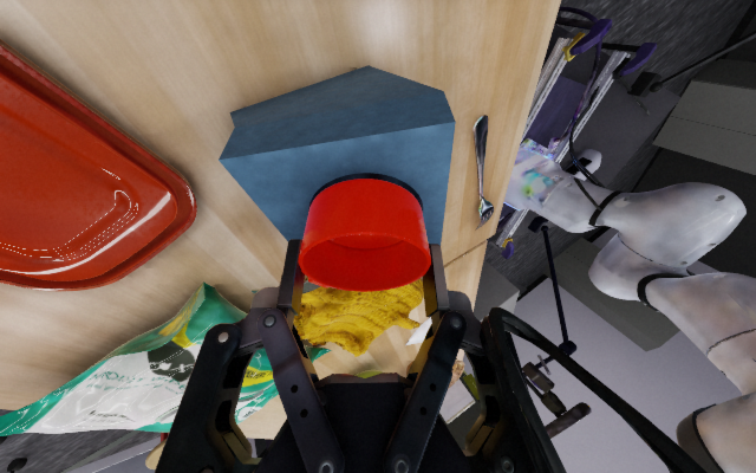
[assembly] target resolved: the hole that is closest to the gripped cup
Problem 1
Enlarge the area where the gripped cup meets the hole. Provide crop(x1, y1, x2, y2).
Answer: crop(290, 70, 520, 300)
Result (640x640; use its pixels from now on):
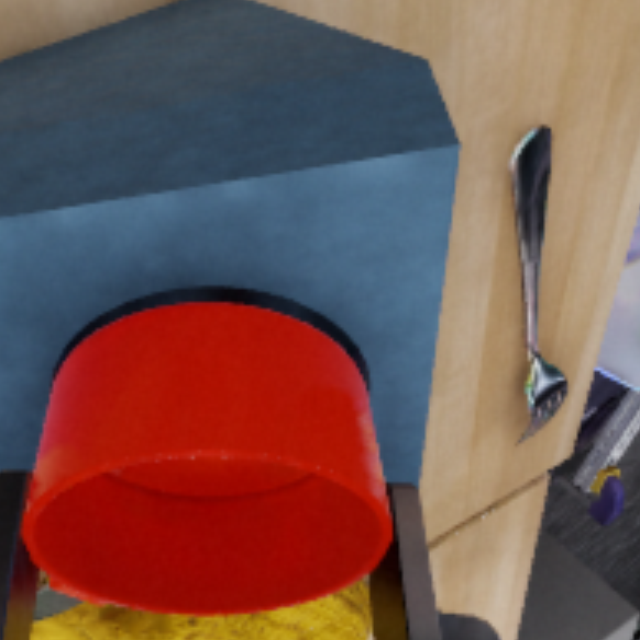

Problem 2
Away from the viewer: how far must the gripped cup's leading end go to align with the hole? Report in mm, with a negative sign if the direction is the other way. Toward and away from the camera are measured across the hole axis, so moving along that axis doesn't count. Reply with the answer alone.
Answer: +4.1

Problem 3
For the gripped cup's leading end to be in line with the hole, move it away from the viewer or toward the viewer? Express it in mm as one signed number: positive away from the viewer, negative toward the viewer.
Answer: +4.1
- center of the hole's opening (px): (213, 408)
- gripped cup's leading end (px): (211, 412)
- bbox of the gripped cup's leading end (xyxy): [54, 297, 365, 490]
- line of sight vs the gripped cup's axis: 53 degrees
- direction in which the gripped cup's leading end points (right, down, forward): [-0.02, -0.84, 0.55]
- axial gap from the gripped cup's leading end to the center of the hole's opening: 4.4 mm
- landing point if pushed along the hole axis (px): (211, 397)
